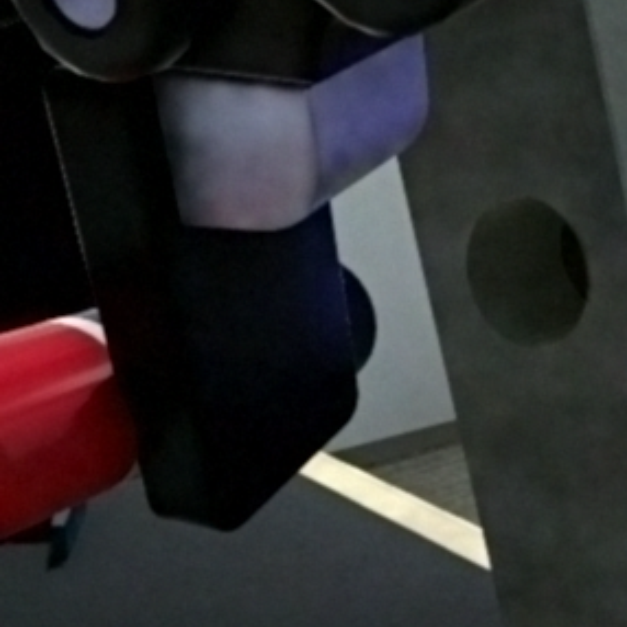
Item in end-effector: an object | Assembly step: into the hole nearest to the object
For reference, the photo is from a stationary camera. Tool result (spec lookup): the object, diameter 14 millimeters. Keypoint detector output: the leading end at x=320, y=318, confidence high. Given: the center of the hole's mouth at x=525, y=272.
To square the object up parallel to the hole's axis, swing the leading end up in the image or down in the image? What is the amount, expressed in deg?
Down, 3°
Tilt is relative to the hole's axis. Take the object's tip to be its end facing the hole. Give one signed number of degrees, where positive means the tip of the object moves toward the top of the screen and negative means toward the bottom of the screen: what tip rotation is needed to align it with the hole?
-3
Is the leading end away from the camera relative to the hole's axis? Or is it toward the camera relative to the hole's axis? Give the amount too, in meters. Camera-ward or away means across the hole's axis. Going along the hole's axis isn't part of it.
Away, 0.0063 m
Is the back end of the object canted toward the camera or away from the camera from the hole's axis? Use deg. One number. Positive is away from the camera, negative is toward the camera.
-14
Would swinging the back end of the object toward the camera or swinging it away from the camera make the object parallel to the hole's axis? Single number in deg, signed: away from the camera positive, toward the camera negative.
+14
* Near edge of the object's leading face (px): x=377, y=303
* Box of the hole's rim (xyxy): [466, 196, 588, 348]
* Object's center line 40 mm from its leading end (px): x=24, y=425
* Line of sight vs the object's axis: 35°
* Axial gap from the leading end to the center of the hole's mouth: 0.0265 m
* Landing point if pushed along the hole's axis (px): x=484, y=277
